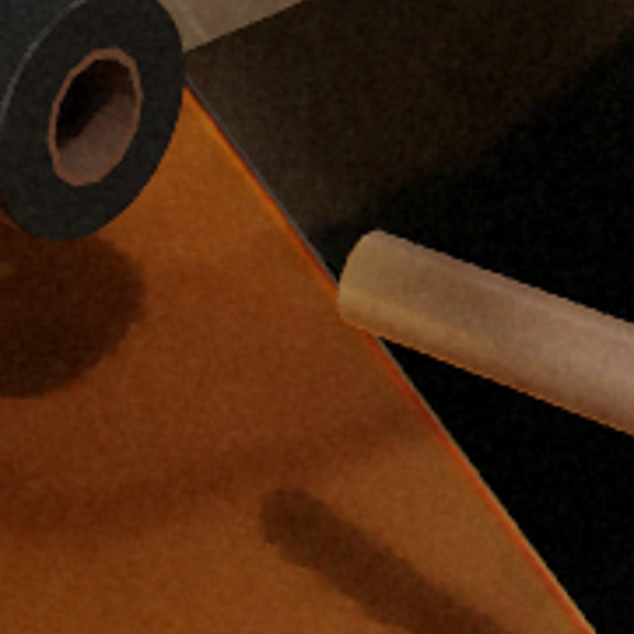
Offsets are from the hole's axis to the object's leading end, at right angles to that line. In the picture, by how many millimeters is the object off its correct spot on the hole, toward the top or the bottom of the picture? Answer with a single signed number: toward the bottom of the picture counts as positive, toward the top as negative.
+3.1 mm

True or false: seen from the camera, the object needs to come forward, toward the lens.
True

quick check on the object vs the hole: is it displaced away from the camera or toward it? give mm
away from the camera, 5.2 mm

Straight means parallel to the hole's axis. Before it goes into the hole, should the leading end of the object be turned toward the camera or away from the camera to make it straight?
away

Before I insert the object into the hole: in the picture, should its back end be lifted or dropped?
Dropped
